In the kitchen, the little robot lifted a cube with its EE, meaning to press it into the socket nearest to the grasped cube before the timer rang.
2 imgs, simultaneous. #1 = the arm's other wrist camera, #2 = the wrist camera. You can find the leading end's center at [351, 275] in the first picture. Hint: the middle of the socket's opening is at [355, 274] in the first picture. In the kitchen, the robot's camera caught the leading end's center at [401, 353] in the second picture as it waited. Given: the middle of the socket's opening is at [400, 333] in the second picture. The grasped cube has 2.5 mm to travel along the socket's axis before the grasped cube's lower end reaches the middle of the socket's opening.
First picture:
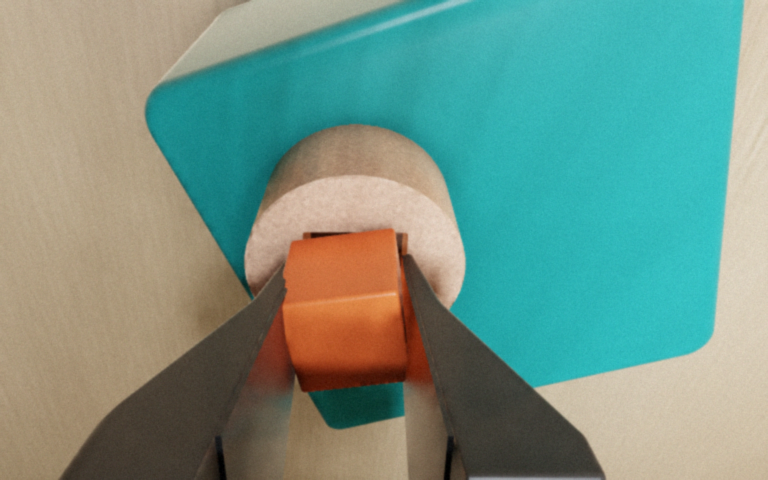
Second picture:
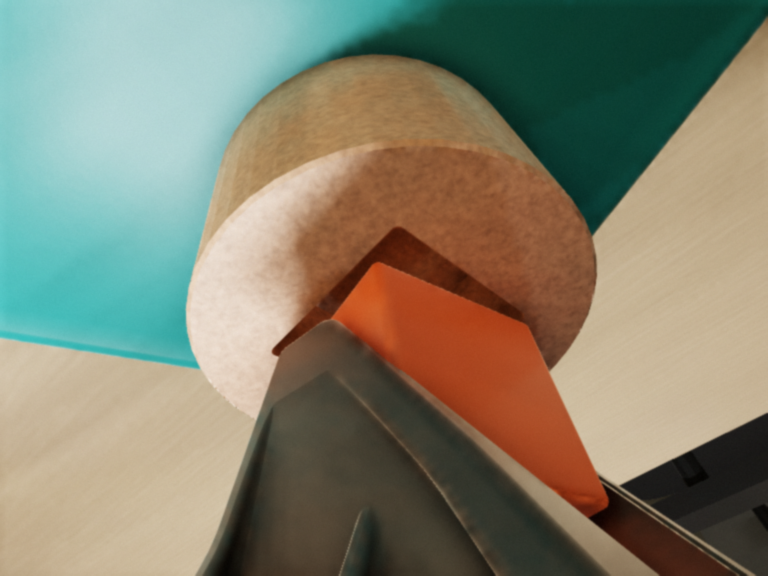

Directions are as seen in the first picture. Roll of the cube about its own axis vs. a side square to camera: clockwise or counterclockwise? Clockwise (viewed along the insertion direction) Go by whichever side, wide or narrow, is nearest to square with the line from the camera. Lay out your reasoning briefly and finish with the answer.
Across its leading end, its midline runs from [302, 281] to [400, 269]
Square to the camera, that would run from [301, 272] to [400, 279]
So it's rolled about 13° counterclockwise
Final answer: counterclockwise
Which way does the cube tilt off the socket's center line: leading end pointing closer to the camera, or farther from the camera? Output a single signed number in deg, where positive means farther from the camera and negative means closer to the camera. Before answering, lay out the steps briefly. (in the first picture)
If it were straight, the cube would be seen about 38° from end-on
It's seen about 36° from end-on
Its rear end leans 38 - 36 = 2° closer to the camera, so its leading end points farther from the camera
Final answer: 2
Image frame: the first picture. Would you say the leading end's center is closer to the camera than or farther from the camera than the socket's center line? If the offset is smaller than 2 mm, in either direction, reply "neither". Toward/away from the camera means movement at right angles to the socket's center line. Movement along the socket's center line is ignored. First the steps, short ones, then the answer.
The first picture: leading end at [351, 275], socket at [355, 274]
The second picture: leading end at [401, 353], socket at [400, 333]
Let g be the gap along the axis, d the offset away from the first picture's camera, and s the offset to the right in the first picture
s ≈ -1.3 mm
In the first picture it looks 0.4 mm out along the axis: 0.62 g + 0.79 d + 0.01 s = 0.4
In the second picture it looks 3.1 mm out along the axis: 0.73 g - 0.4 d - 0.56 s = 3.1
Solving: g = 2.5 mm, d = -1.4 mm
Final answer: neither
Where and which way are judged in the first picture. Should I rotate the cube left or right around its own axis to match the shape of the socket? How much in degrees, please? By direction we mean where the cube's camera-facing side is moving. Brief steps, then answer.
Across its leading end, its midline runs from [302, 281] to [400, 269]
Matched to the socket, that would run from [301, 275] to [401, 276]
So it's rolled about 9° left
Final answer: 9° right
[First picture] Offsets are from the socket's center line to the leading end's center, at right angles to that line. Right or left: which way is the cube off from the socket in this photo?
It's off to the left.
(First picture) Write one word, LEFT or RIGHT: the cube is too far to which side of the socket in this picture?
LEFT
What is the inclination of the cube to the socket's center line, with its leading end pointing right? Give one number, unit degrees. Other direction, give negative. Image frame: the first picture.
1
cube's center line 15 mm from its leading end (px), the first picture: [349, 308]
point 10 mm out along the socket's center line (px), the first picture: [355, 296]
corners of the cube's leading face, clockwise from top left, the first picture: [290, 239], [394, 226], [406, 309], [313, 320]
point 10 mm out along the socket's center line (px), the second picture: [411, 381]
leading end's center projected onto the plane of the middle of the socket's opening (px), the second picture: [399, 342]
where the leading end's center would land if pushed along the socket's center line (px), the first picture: [351, 270]
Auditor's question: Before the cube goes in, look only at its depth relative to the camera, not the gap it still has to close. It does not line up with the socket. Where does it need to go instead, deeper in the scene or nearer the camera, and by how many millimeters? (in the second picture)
Nearer the camera, 2.0 mm
